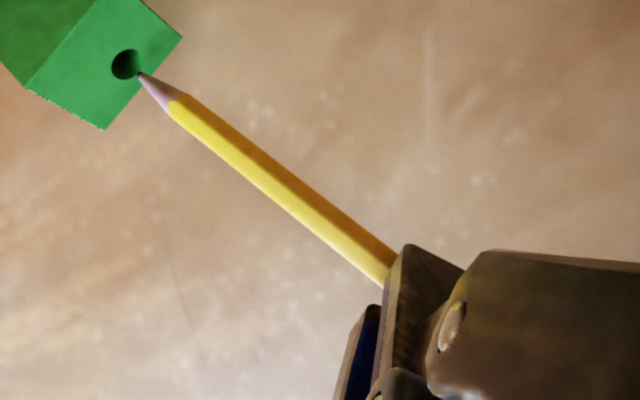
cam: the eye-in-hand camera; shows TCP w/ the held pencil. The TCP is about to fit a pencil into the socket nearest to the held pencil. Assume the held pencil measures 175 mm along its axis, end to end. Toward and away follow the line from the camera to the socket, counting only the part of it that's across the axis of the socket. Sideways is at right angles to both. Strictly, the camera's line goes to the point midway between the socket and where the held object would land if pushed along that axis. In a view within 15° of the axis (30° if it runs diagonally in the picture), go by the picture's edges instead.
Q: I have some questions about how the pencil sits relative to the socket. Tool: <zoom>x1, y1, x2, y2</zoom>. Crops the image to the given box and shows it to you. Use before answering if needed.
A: <zoom>60, 20, 210, 170</zoom>
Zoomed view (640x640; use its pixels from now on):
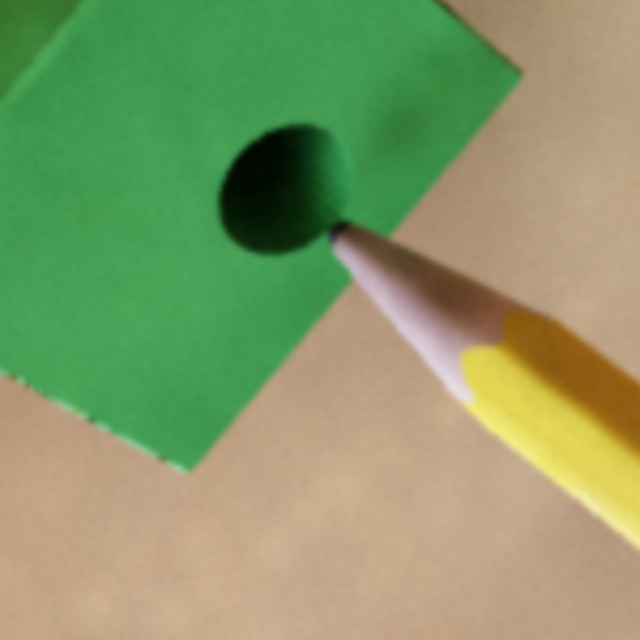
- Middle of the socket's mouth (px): (287, 190)
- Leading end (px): (336, 229)
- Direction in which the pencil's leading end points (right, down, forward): [-0.71, -0.55, 0.44]
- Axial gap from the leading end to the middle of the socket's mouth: 2.7 mm
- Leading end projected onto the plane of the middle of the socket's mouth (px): (310, 205)
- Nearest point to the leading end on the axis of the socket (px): (312, 214)
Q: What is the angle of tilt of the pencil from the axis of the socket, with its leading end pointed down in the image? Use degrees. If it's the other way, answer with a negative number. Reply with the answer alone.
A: +4
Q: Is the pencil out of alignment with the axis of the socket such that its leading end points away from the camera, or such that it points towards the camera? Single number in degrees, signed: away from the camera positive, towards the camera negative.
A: 0
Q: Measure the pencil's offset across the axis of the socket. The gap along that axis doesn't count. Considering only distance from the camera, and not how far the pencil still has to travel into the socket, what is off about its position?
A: It is too far from the camera
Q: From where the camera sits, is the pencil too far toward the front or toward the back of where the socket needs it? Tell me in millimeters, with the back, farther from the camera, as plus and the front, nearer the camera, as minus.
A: +2.0 mm
